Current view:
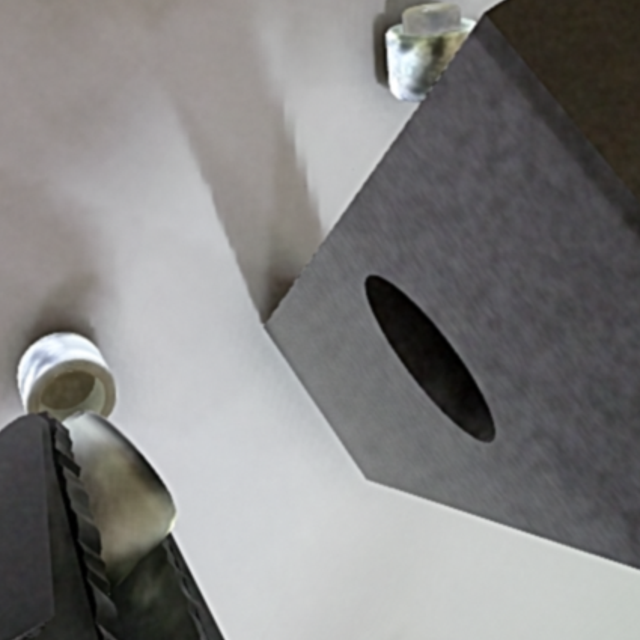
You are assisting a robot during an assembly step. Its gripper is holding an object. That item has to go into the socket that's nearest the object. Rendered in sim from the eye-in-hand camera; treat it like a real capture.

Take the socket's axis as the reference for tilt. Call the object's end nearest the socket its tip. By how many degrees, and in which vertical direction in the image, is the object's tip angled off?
9° up

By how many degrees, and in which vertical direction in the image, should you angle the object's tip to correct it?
9° down

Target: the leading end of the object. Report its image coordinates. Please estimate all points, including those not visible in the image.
(135, 458)

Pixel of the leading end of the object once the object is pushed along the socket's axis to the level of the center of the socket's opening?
(356, 309)

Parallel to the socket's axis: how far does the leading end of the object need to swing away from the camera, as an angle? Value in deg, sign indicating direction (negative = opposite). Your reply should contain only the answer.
-13

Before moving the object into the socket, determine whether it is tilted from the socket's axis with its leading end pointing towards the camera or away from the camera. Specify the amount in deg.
away, 13°

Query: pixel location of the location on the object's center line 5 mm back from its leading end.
(96, 493)

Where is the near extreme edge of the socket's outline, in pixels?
(452, 345)

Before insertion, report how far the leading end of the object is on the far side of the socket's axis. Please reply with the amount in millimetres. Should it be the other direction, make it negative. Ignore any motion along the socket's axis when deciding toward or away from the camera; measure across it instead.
11

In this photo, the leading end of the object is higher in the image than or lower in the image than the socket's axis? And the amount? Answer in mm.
higher, 7 mm

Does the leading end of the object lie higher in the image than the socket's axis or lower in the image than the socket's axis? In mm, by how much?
higher, 7 mm

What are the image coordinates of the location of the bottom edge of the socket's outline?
(488, 442)

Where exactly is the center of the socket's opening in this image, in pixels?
(425, 357)

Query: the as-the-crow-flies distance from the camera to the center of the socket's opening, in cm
8.0 cm
